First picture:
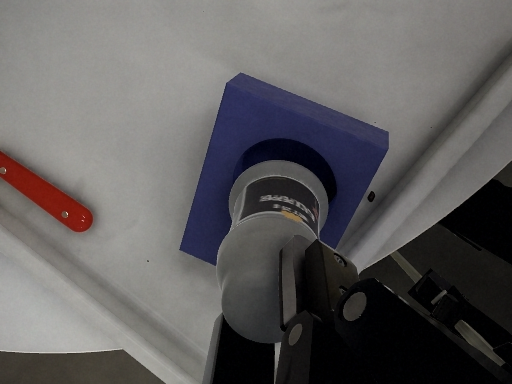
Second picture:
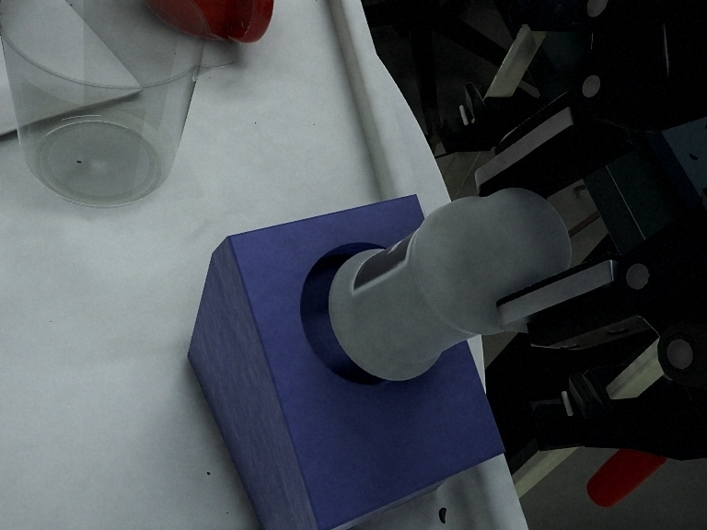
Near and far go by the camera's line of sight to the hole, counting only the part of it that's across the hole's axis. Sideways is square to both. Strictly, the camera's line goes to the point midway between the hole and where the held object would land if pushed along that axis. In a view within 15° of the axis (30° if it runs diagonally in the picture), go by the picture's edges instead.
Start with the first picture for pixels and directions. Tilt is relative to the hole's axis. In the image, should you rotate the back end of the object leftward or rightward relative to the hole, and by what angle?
Leftward, 8.3°
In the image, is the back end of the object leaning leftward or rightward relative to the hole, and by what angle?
Rightward, 8.3°
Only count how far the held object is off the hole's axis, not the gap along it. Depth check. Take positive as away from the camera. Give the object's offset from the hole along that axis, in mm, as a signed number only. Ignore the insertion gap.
+3
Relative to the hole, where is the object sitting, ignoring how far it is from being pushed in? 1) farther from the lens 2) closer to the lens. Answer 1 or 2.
1
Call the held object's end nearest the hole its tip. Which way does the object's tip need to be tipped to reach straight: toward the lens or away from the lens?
Toward the lens, by 4.5°.
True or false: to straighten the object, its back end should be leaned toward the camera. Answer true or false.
false
